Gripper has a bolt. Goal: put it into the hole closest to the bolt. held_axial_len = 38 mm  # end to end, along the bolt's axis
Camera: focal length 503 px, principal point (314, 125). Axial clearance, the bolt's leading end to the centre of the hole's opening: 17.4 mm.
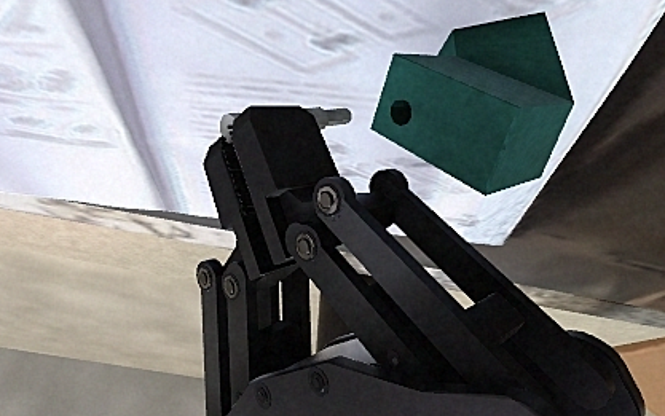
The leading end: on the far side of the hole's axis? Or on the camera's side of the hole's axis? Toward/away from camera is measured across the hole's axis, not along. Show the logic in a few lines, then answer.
Leading end at (345, 116), hole at (400, 112)
Gap along the axis ≈ 17.4 mm
Pushed straight in, it lands at (386, 112)
Its miss has a component of 14.1 px away from the camera
Scale that way ≈ 2.79 px/mm
Offset = 14.1 / 2.79 = 5.1 mm
So: Far side
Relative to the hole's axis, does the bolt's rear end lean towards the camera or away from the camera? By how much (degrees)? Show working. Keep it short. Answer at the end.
Leading end at (345, 116)
10 mm back along its center line: (319, 118)
If it were straight, that would be at (318, 118)
The difference has a component of 0.9 px towards the camera
At about 2.74 px/mm, that's 0.9 / 2.74 = 0.3 mm
Its rear end leans asin(0.3 / 10) = 2° that way, so its leading end points away from the camera
So: Towards, 2°
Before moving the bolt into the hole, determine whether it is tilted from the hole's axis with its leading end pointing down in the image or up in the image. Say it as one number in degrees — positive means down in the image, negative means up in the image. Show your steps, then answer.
Leading end at (345, 116)
10 mm back along its center line: (319, 118)
If it were straight, that would be at (318, 118)
The difference has a component of 0.7 px down in the image
At about 3.95 px/mm, that's 0.7 / 3.95 = 0.2 mm
Its rear end leans asin(0.2 / 10) = 1° that way, so its leading end points up in the image
So: -1
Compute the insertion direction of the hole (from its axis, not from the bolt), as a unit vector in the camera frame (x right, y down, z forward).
[0.73, -0.07, 0.68]
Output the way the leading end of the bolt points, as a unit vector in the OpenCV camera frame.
[0.70, -0.08, 0.71]
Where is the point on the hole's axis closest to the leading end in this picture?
(359, 115)
